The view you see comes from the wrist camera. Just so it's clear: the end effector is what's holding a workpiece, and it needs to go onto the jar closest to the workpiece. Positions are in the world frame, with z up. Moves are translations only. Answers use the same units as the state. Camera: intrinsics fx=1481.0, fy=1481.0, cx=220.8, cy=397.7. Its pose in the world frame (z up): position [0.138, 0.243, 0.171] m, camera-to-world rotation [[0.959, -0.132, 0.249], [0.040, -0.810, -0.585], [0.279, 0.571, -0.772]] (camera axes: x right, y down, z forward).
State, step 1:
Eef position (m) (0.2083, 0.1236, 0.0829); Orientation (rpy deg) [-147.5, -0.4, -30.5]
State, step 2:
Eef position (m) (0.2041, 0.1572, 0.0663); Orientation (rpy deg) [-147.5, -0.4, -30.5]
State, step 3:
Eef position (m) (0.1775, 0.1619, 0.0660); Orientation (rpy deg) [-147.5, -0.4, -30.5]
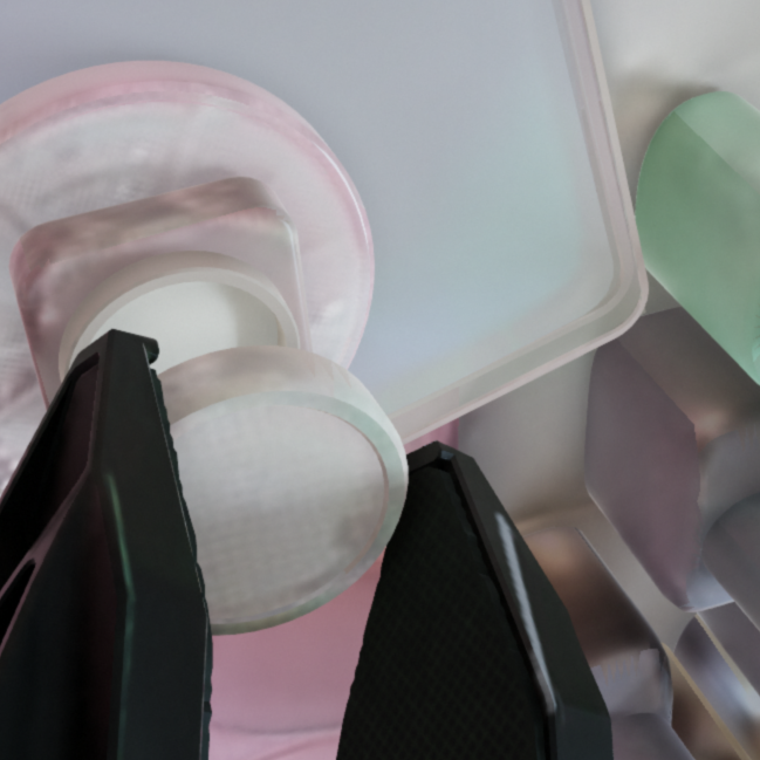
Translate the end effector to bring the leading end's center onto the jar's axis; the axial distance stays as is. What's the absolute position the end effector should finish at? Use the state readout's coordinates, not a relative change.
(0.1786, 0.1601, 0.0660)

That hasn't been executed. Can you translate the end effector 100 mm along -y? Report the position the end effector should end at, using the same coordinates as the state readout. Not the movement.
(0.1775, 0.0619, 0.0660)
